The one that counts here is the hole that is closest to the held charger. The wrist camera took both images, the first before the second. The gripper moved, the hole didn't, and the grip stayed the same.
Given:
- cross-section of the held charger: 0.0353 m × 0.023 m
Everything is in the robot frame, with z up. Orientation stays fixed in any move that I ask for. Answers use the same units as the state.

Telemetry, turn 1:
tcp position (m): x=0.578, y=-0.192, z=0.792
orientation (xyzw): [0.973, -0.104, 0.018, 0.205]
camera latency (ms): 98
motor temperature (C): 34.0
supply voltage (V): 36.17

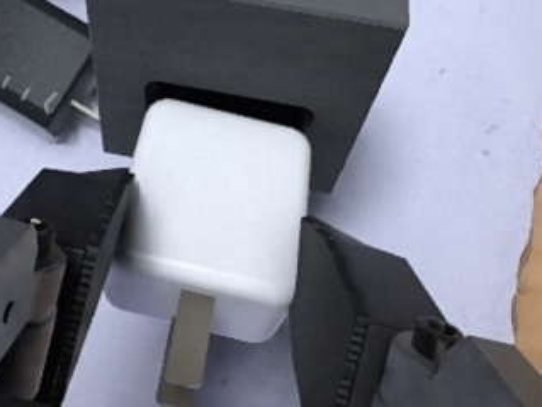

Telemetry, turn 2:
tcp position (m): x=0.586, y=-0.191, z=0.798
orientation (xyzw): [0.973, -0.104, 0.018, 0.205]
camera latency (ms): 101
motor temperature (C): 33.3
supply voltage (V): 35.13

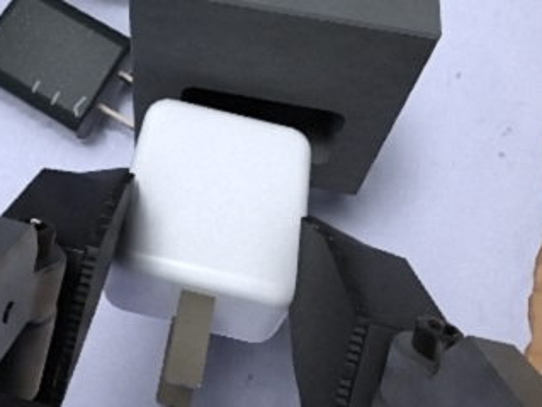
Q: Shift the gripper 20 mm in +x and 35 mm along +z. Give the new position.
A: x=0.606, y=-0.191, z=0.833
